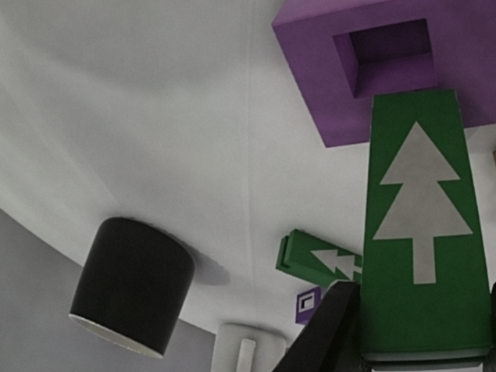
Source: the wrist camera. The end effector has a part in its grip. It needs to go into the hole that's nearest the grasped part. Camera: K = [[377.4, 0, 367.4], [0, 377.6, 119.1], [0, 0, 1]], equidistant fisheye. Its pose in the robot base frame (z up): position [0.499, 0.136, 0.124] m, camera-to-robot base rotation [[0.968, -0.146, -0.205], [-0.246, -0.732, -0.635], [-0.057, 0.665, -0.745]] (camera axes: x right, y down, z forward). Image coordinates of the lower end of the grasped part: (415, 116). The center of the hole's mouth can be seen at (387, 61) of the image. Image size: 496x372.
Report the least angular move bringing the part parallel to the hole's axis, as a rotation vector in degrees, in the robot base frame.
[0, -1, 0]
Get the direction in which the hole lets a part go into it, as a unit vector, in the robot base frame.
[0.00, 0.00, -1.00]
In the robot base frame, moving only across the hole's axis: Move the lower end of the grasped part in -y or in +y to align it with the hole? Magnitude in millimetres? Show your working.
Move right ≈ -8.0 mm, along [0.98, -0.17, 0.00]
Move away from the camera ≈ -15.8 mm, along [-0.17, -0.98, 0.00]
y: -8.0 × -0.17 + -15.8 × -0.98 = 16.8 mm
Final answer: 16.8 mm +y
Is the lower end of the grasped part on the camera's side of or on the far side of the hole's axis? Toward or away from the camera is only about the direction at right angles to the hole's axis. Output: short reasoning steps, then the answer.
Leading end at (415, 116), hole at (387, 61)
Gap along the axis ≈ 6.5 mm
Pushed straight in, it lands at (414, 103)
Its miss has a component of 42.5 px away from the camera
Scale that way ≈ 2.69 px/mm
Offset = 42.5 / 2.69 = 15.8 mm
Final answer: Far side
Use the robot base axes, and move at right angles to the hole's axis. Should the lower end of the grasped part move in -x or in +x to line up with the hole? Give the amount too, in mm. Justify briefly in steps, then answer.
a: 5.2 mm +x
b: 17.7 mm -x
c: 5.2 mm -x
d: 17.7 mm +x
Move right ≈ -8.0 mm, along [0.98, -0.17, 0.00]
Move away from the camera ≈ -15.8 mm, along [-0.17, -0.98, 0.00]
x: -8.0 × 0.98 + -15.8 × -0.17 = -5.2 mm
Final answer: c
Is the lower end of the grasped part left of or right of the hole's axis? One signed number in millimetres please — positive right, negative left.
+8.0
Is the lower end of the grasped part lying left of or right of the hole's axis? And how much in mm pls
8.0 mm right
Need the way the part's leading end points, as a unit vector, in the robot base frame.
[-0.01, 0.01, -1.00]
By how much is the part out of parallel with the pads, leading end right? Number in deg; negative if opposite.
-3
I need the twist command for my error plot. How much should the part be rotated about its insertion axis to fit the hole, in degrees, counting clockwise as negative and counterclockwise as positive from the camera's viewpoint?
6°
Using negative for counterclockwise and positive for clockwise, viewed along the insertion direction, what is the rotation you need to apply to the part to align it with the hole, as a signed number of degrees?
-6°
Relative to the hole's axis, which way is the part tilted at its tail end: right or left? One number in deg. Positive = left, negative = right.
-1
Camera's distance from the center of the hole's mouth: 10.9 cm
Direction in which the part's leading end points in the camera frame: [0.05, -0.67, 0.74]
